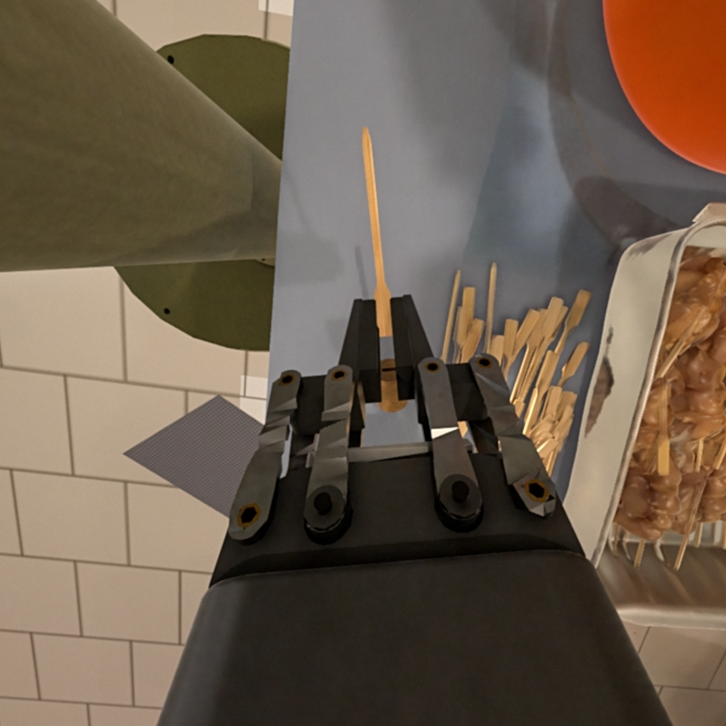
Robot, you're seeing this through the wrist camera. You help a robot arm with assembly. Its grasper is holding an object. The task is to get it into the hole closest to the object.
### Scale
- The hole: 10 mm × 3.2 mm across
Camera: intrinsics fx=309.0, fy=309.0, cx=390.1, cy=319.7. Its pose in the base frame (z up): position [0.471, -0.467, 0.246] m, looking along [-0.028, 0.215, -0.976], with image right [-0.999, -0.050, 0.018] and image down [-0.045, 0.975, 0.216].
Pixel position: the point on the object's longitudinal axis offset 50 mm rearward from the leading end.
(378, 255)

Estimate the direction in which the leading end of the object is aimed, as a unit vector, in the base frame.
[-0.13, 0.93, -0.35]

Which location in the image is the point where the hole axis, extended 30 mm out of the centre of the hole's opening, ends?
(385, 332)

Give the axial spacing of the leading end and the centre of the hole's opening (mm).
29.0 mm

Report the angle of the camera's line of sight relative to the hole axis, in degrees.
48°

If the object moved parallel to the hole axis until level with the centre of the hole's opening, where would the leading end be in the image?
(389, 371)

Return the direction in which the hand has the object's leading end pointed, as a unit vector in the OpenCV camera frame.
[0.08, 0.83, 0.55]

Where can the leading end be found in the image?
(386, 335)

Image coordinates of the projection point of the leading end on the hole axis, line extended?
(386, 333)

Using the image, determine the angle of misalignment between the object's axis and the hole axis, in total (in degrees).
0°
